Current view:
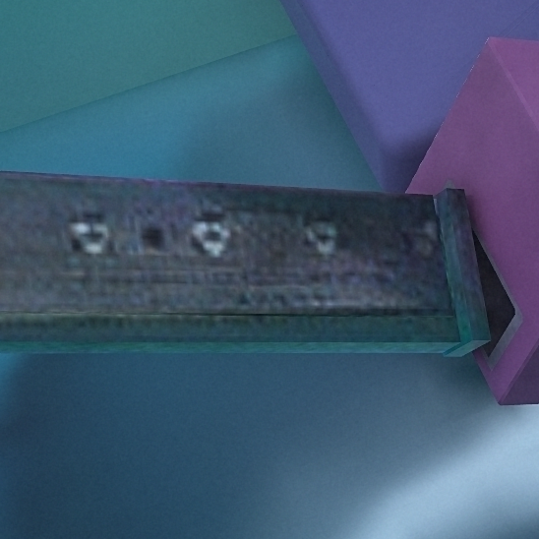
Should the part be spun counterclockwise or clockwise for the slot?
Counterclockwise
